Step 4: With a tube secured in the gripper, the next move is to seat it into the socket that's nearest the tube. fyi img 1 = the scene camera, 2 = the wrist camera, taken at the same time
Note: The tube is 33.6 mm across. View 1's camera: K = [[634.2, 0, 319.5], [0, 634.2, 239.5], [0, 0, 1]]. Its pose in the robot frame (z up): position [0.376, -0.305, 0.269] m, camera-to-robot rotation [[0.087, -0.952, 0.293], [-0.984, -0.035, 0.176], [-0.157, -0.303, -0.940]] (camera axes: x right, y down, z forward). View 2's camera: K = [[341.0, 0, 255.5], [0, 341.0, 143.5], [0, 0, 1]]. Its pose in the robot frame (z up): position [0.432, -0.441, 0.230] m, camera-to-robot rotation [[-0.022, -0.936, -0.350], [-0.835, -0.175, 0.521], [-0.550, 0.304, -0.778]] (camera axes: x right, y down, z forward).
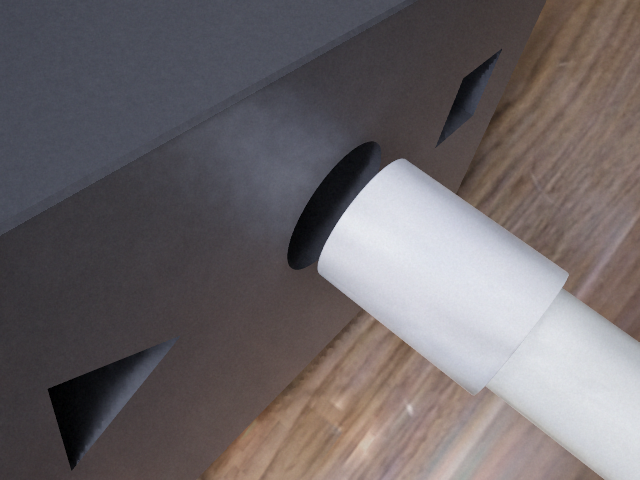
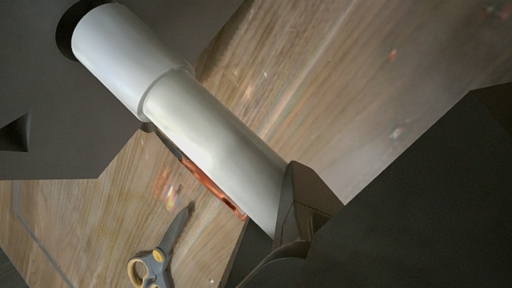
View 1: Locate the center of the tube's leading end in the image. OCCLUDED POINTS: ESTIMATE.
(362, 217)
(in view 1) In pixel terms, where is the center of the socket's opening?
(336, 207)
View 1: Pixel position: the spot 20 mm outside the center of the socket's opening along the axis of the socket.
(405, 254)
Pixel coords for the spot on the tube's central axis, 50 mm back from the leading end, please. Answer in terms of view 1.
(543, 352)
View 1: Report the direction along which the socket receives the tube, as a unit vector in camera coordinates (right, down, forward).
[-0.78, -0.55, 0.31]
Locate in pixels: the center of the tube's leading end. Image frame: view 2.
(104, 34)
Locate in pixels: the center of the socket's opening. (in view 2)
(93, 31)
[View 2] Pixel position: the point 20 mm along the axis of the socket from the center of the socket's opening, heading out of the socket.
(118, 56)
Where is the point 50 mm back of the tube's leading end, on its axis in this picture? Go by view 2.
(176, 102)
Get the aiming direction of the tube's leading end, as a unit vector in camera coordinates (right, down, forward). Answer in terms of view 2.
[-0.72, -0.66, 0.18]
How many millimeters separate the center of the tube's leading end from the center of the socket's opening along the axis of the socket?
6 mm
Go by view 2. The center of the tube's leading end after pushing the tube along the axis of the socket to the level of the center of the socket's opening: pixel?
(96, 27)
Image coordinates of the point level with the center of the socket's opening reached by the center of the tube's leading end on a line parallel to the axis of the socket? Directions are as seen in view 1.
(342, 203)
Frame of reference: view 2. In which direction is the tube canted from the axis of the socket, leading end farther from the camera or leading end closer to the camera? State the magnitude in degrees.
closer, 4 degrees
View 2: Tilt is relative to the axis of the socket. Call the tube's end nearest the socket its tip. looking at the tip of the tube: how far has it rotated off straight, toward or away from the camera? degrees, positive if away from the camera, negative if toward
-4°
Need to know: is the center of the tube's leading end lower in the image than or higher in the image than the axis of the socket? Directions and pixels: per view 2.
higher
